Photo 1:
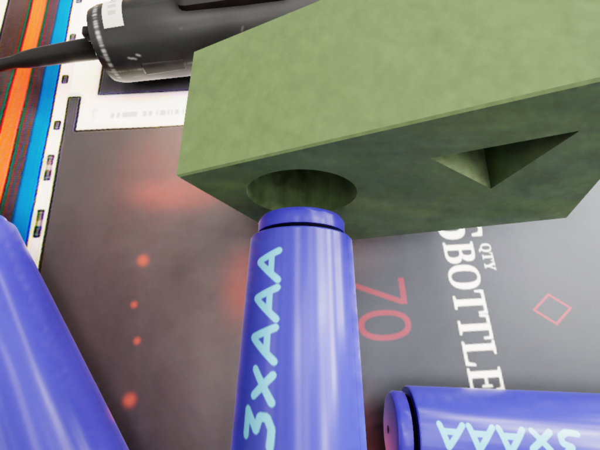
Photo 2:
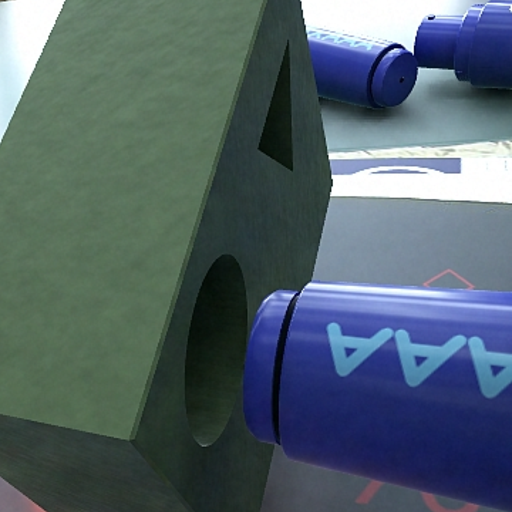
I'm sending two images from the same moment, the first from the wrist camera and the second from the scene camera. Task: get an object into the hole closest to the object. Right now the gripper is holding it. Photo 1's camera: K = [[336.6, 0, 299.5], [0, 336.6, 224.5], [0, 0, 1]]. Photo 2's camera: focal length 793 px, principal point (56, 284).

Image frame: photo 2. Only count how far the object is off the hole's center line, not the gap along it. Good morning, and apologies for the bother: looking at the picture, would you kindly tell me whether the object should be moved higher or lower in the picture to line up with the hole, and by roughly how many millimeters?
Higher, by 1.5 mm
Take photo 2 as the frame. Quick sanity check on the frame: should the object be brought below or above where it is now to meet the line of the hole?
Above
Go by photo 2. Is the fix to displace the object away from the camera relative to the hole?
No
